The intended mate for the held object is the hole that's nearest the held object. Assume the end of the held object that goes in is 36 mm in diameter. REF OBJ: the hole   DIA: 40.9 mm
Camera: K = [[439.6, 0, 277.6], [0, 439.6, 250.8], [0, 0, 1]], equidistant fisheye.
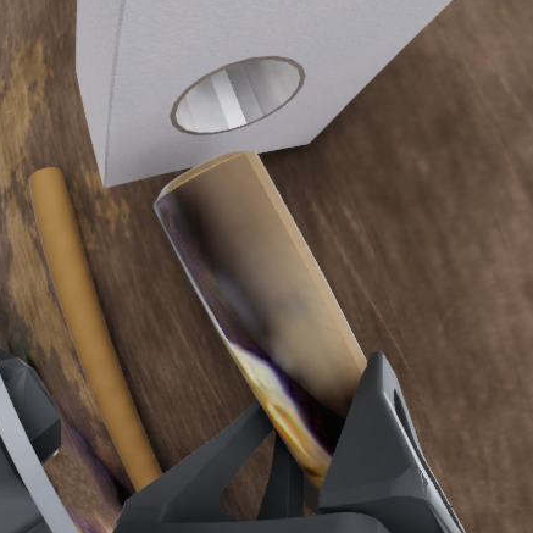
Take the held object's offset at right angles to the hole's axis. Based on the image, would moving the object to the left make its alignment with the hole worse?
Yes
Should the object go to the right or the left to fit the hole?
It should go to the right.
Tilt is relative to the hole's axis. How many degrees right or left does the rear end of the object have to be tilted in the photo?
7.4° left.
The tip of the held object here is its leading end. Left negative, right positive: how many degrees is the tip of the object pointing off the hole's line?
-7.4°
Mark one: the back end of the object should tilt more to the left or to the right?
left
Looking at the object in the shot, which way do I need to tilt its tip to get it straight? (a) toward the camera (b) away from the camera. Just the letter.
b
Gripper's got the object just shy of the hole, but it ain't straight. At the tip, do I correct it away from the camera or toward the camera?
Away
